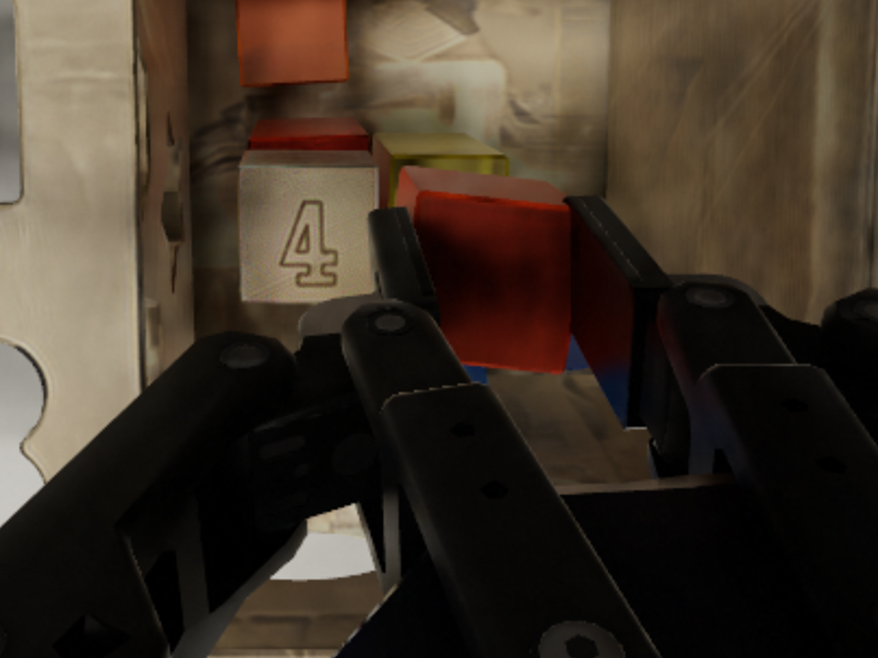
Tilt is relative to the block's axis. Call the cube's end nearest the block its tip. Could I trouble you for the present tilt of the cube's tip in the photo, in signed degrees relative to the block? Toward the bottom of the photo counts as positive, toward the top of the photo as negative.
-2°
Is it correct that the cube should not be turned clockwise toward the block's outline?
Yes
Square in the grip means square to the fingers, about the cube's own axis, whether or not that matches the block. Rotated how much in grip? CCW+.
-10°
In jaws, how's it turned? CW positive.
+10°
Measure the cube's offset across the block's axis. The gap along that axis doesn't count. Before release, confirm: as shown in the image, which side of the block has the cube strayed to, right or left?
Left
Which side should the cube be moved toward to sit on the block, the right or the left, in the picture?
right
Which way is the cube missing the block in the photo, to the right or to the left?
It's missing it to the left.
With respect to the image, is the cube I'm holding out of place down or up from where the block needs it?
up
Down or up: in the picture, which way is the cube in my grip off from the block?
up
